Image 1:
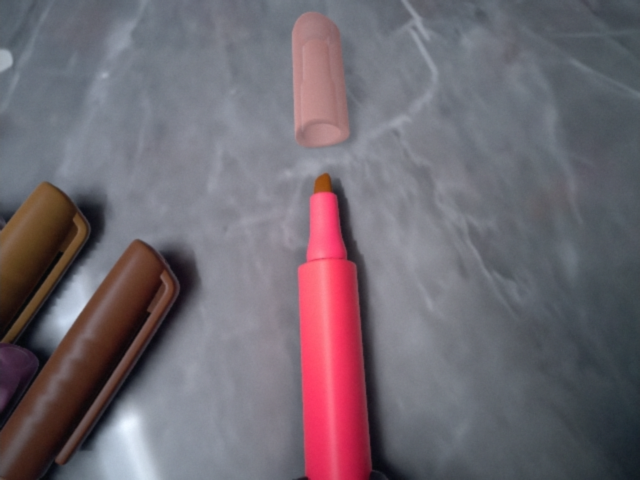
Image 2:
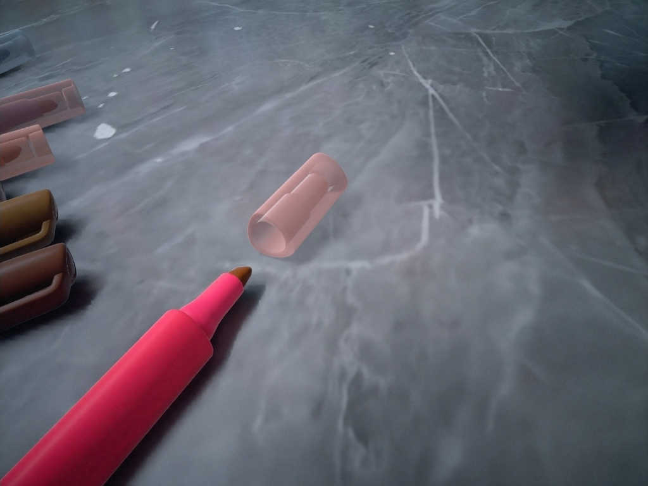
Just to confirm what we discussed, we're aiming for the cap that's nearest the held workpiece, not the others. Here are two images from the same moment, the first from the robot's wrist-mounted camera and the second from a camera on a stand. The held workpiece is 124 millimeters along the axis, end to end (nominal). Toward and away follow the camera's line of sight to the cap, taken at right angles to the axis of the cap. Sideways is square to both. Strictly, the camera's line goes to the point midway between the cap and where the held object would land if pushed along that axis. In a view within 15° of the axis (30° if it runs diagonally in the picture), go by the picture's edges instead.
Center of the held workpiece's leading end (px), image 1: x=323, y=172
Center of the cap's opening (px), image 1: x=320, y=134
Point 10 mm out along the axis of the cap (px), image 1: x=322, y=167
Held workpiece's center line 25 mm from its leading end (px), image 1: x=328, y=259
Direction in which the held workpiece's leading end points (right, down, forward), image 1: [-0.05, -0.96, 0.27]
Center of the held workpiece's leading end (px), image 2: x=249, y=267
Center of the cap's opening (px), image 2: x=268, y=237
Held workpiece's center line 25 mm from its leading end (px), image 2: x=192, y=329
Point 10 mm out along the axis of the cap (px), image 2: x=249, y=259
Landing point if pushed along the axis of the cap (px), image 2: x=269, y=243
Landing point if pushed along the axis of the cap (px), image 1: x=321, y=138
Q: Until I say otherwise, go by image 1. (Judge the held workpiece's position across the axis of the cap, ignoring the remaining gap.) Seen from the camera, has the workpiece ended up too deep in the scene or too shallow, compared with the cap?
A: Too deep
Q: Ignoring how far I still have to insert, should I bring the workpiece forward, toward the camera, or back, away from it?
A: I should bring it forward.
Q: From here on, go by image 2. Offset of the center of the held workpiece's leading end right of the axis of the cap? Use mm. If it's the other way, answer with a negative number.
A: 1
